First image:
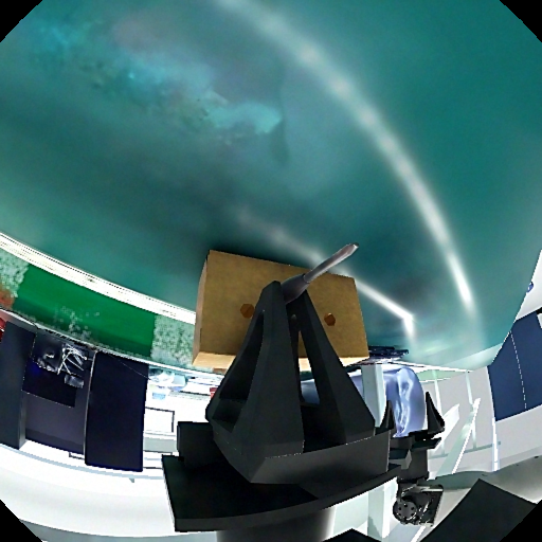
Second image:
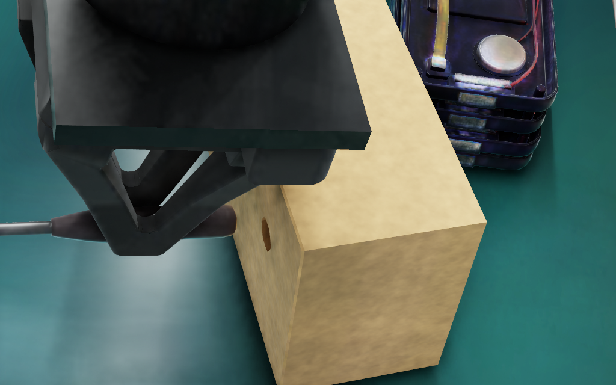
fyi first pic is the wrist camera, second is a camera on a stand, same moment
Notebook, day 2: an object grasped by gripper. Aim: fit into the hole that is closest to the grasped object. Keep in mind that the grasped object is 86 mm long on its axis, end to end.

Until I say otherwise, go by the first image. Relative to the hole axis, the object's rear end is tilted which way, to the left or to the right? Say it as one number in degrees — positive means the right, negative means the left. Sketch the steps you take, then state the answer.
Leading end at (261, 308)
50 mm back along its center line: (303, 280)
If it were straight, that would be at (298, 267)
The difference has a component of 4.2 px to the right
At about 1.99 px/mm, that's 4.2 / 1.99 = 2.1 mm
Its rear end leans asin(2.1 / 50) = 2° that way, so its leading end points to the left
So: +2
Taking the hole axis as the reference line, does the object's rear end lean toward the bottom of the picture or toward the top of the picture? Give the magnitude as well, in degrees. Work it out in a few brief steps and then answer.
Leading end at (261, 308)
50 mm back along its center line: (303, 280)
If it were straight, that would be at (298, 267)
The difference has a component of 12.3 px toward the bottom of the picture
At about 1.88 px/mm, that's 12.3 / 1.88 = 6.5 mm
Its rear end leans asin(6.5 / 50) = 7° that way, so its leading end points toward the top of the picture
So: down, 7 degrees
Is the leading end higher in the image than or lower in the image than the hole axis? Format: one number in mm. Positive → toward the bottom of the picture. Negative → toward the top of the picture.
+0.6
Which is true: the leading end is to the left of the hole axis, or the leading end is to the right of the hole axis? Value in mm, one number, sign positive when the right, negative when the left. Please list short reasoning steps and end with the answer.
Leading end at (261, 308), hole at (248, 310)
Gap along the axis ≈ 8.1 mm
Pushed straight in, it lands at (256, 313)
Its miss has a component of 9.0 px to the right
Scale that way ≈ 1.49 px/mm
Offset = 9.0 / 1.49 = 6.0 mm
So: +6.0
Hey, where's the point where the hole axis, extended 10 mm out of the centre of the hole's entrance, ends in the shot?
(253, 304)
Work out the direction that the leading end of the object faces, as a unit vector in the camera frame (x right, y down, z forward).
[-0.41, 0.38, 0.83]
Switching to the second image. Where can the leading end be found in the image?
(234, 220)
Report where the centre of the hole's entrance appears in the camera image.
(266, 234)
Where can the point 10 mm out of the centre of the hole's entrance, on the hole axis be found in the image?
(232, 239)
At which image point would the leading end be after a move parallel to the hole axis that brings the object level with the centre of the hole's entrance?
(261, 216)
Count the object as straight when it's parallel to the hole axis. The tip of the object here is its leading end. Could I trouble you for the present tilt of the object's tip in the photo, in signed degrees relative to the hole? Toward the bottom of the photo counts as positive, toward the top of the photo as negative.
+6°
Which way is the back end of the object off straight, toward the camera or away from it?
Toward the camera, by 5°.
